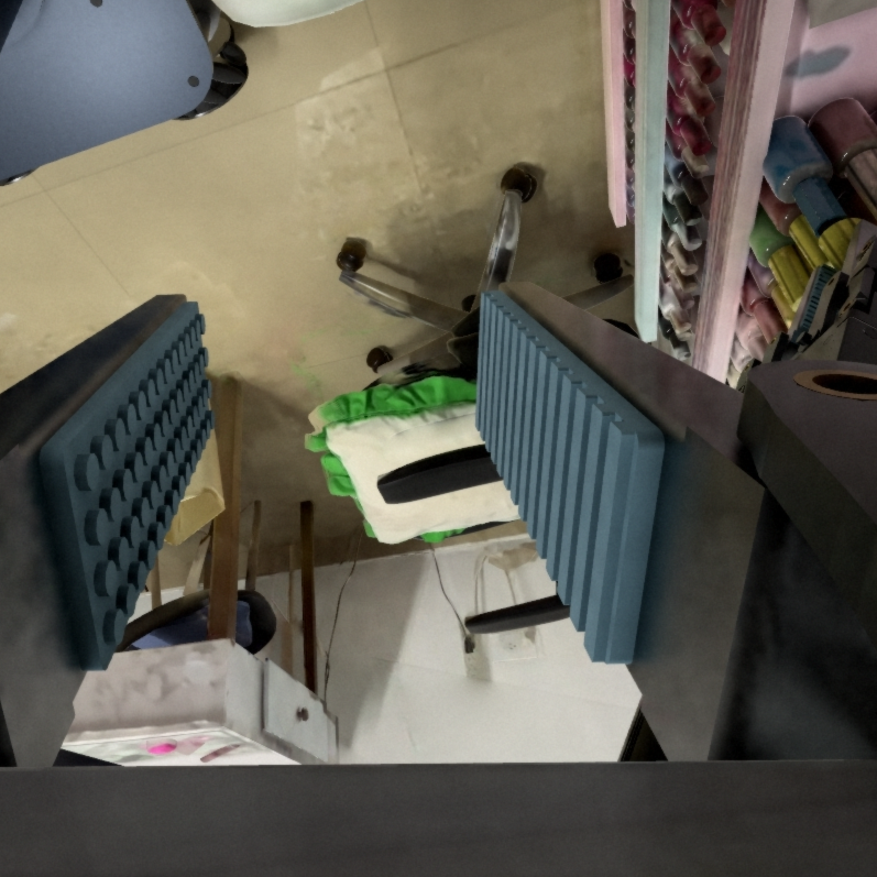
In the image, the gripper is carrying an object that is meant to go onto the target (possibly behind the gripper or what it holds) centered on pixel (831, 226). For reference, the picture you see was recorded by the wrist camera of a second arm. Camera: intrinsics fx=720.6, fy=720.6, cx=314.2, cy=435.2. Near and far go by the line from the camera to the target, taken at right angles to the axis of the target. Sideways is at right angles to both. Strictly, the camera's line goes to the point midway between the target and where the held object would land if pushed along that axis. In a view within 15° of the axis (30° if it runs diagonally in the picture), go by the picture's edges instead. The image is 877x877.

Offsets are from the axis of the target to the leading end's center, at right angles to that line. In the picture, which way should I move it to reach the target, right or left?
left
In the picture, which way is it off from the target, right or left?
right
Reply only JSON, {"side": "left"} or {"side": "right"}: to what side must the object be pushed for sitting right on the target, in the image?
{"side": "left"}
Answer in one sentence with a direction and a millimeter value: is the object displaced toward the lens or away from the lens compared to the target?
It is displaced 2.1 mm away from the lens.
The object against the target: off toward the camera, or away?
away
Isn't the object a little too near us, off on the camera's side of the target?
No
